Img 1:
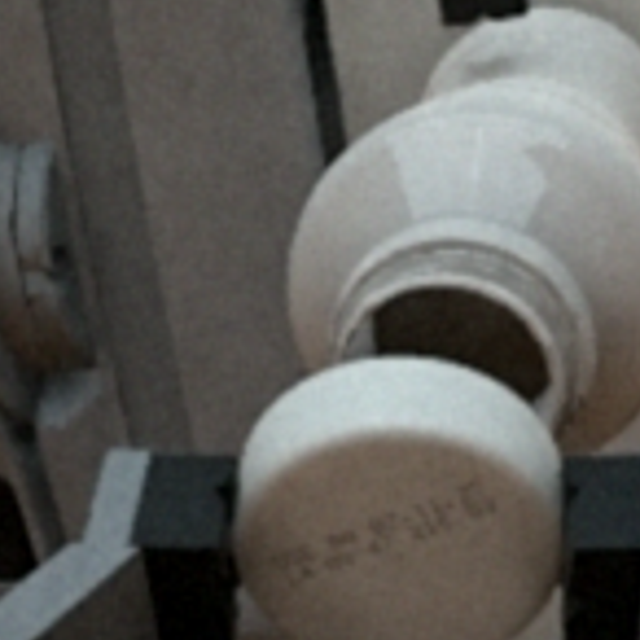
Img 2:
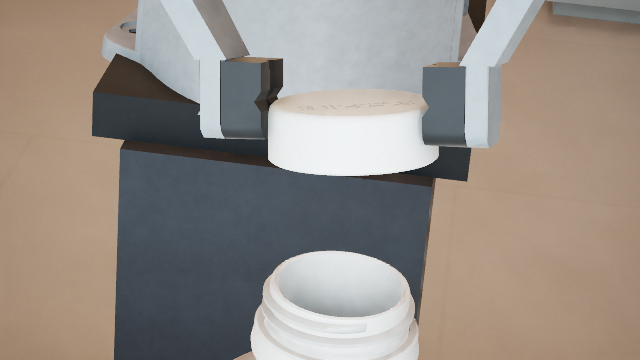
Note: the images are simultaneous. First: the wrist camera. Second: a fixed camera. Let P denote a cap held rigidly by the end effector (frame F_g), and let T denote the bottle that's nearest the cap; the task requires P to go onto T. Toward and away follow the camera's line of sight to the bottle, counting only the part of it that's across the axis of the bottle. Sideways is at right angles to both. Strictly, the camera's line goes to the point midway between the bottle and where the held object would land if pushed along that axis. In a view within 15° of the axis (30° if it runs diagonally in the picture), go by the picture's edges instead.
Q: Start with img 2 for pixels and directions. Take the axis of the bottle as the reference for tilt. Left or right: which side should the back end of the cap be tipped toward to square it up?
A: Right
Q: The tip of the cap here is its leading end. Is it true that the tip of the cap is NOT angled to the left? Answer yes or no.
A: yes
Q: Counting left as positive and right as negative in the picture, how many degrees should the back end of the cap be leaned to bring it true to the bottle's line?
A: -6°
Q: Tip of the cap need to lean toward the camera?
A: No
